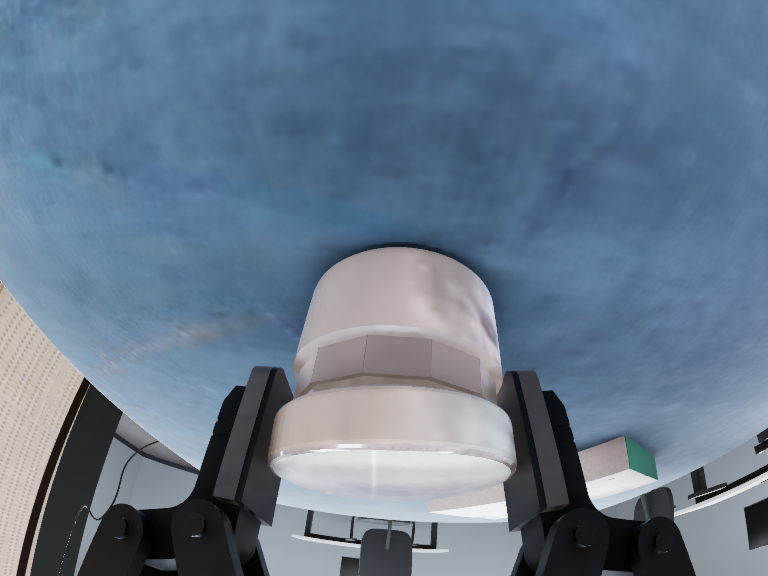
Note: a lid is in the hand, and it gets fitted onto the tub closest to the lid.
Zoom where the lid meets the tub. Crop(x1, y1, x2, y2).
crop(110, 166, 520, 576)
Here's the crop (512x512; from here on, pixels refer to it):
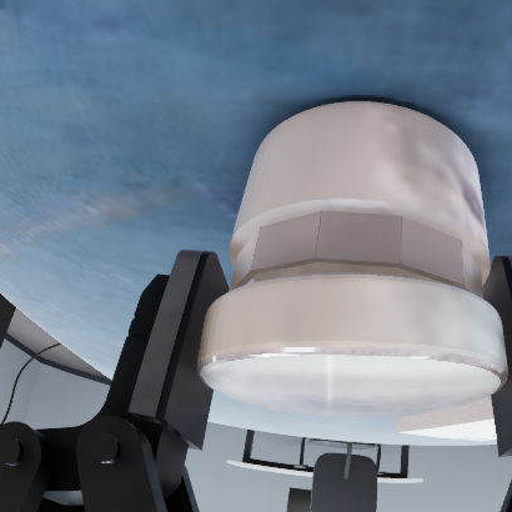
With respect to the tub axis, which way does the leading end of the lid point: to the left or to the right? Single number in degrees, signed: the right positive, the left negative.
-3
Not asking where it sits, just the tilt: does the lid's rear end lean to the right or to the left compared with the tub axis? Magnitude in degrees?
Right, 3°
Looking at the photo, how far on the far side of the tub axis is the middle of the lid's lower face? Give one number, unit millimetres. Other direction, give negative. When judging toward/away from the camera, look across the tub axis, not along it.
-1
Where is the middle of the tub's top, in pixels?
[354, 318]
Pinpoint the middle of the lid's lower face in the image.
[353, 335]
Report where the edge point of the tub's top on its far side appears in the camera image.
[351, 354]
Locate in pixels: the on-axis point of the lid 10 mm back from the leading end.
[351, 383]
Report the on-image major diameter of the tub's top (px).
254 px
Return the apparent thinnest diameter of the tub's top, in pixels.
95 px
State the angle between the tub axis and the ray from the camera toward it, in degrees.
69°
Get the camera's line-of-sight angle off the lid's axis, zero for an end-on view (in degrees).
71°
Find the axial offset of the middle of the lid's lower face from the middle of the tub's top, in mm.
4 mm
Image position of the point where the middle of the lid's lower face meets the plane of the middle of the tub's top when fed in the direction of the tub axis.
[354, 317]
